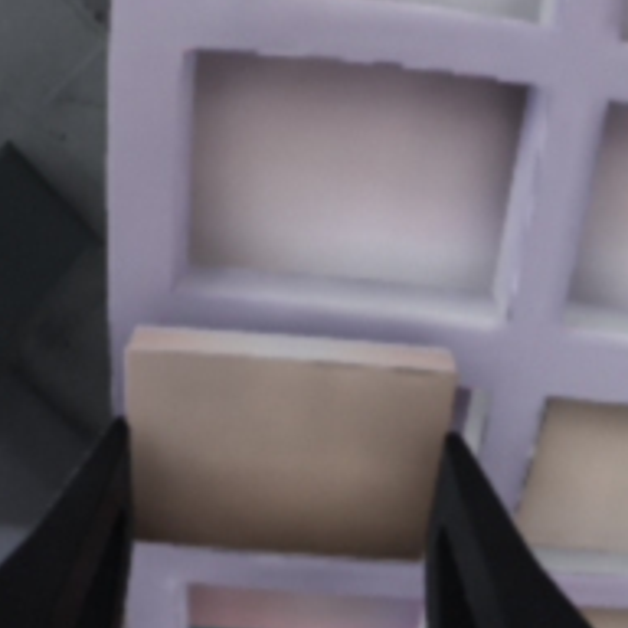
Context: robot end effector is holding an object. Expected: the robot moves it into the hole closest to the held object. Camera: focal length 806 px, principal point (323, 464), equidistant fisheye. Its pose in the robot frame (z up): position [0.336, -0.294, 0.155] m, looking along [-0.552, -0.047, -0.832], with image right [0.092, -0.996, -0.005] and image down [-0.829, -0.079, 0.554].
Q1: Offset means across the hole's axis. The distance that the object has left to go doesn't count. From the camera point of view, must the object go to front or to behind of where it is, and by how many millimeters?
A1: To behind, 10.7 mm
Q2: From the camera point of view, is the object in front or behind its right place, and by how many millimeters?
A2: In front, 10.7 mm
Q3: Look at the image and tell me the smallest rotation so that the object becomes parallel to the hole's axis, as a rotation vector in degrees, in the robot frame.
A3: [0, -3, 0]
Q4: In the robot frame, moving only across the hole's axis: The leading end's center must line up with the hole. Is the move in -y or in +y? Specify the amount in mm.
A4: -y, 7.6 mm
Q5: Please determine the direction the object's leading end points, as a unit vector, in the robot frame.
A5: [-0.05, 0.01, -1.00]
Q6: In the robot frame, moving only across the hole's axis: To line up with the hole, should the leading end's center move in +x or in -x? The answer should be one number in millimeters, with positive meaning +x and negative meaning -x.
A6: -10.4
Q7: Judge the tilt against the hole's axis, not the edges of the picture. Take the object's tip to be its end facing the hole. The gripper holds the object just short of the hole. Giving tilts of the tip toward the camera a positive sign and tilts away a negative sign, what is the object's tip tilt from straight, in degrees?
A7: -2.8°
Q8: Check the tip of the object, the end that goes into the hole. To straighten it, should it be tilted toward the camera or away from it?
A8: Toward the camera
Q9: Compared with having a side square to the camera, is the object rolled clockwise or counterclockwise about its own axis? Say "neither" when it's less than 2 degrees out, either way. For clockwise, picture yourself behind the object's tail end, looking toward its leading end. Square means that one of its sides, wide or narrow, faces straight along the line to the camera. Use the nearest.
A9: neither
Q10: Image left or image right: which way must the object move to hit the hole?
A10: Image right
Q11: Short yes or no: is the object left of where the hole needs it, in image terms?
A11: Yes
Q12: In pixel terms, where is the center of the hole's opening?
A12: (323, 473)
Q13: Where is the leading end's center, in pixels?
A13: (285, 434)
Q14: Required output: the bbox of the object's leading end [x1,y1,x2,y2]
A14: [136, 324, 449, 530]
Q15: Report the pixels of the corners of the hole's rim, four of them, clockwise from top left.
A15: (172, 363), (493, 390), (451, 567), (174, 546)
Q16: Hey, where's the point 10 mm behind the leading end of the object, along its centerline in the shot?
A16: (283, 463)
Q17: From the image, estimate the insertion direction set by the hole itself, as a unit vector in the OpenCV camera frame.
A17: [0.00, -0.55, 0.83]
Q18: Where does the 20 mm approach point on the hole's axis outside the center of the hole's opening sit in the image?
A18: (323, 541)
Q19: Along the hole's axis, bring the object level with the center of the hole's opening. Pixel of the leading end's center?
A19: (286, 422)
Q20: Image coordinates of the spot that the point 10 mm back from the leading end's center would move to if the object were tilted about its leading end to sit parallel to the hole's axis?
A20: (283, 465)
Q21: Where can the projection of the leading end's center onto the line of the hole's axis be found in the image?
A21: (323, 485)
